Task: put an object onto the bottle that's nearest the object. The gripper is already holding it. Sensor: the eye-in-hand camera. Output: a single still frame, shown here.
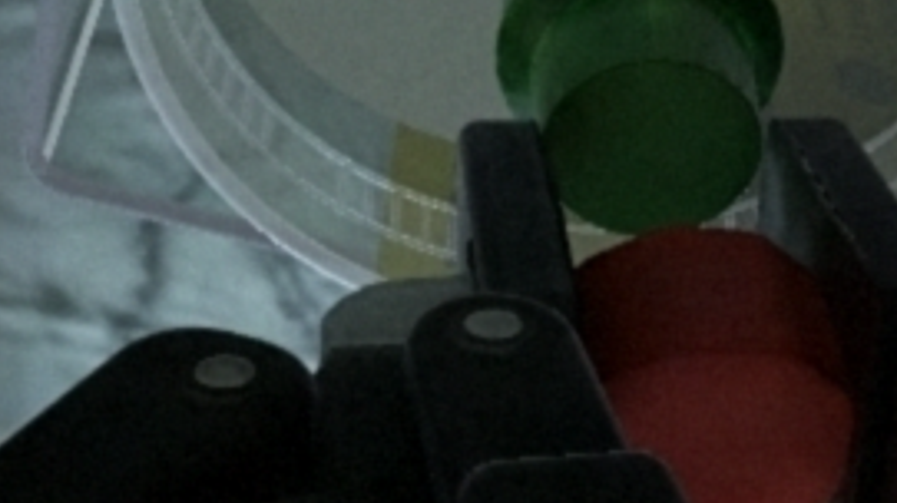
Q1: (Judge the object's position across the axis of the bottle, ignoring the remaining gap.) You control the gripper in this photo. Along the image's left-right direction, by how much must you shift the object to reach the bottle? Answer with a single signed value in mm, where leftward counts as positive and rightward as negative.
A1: +0.8 mm
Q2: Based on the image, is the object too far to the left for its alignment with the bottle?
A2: No
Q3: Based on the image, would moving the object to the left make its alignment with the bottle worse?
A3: No
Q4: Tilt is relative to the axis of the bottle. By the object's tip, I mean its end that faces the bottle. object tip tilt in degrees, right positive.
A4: -5
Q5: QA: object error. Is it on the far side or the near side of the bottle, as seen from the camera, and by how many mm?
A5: Far side, 3.0 mm
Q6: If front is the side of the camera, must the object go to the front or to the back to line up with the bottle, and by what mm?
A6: To the front, 3.0 mm.
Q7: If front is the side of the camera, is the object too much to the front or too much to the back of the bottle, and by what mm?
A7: Too much to the back, 3.0 mm.
